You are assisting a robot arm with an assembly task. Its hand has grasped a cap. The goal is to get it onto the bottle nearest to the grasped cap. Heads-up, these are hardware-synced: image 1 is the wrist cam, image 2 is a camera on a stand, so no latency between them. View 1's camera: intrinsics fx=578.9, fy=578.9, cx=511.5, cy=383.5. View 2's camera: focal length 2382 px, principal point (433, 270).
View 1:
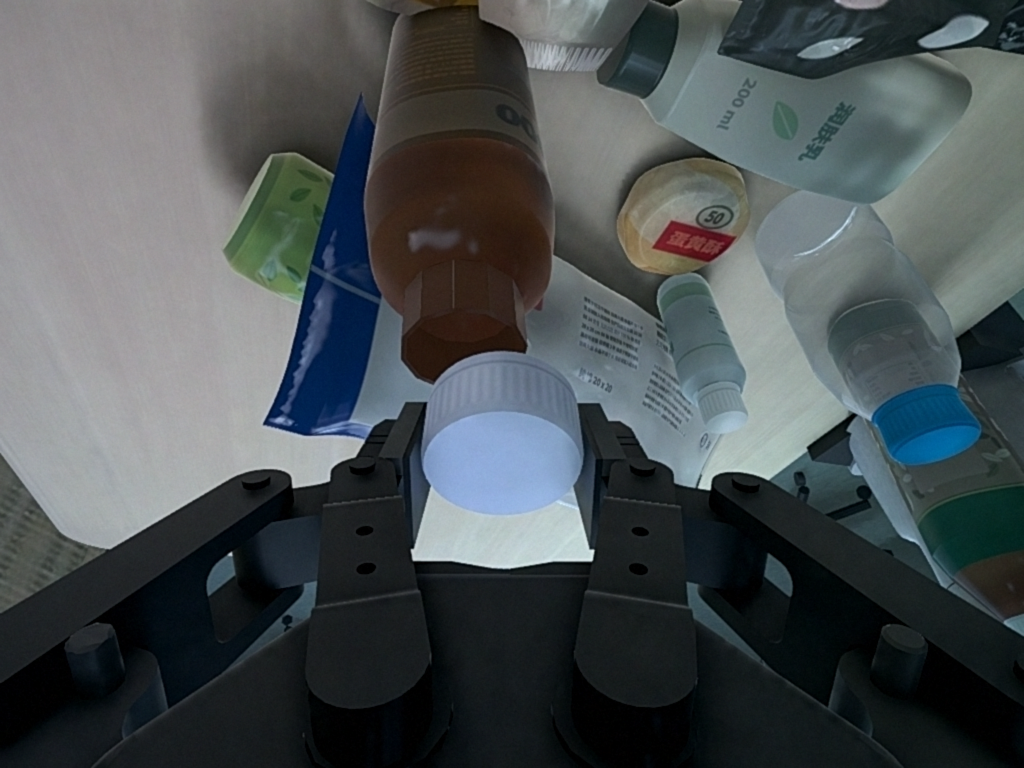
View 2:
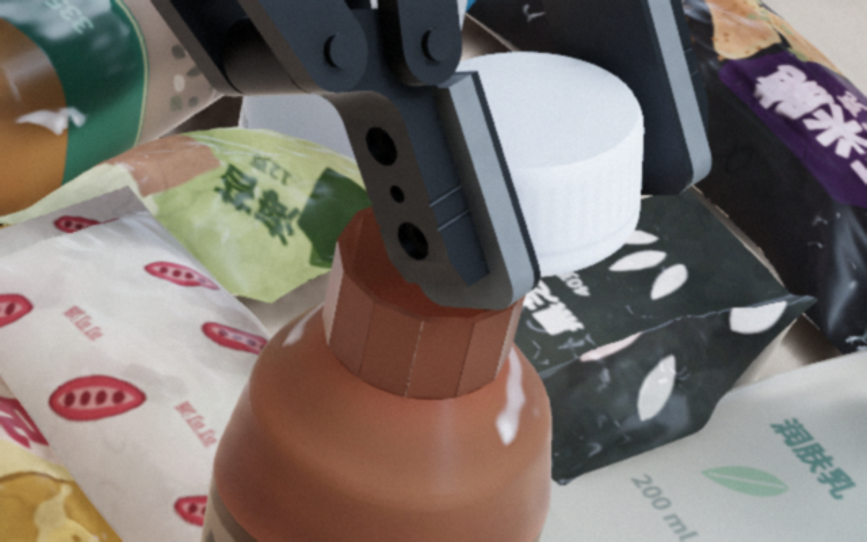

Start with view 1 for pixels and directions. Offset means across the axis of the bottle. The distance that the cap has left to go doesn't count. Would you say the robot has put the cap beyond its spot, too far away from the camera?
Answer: Yes
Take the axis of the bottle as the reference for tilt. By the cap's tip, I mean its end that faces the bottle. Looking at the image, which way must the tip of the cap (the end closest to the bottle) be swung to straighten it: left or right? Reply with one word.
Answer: left
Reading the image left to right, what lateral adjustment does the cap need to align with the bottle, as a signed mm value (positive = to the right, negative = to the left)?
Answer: -9 mm
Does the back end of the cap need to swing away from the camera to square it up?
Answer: Yes
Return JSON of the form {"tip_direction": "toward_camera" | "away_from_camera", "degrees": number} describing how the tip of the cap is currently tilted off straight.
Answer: {"tip_direction": "away_from_camera", "degrees": 11.4}
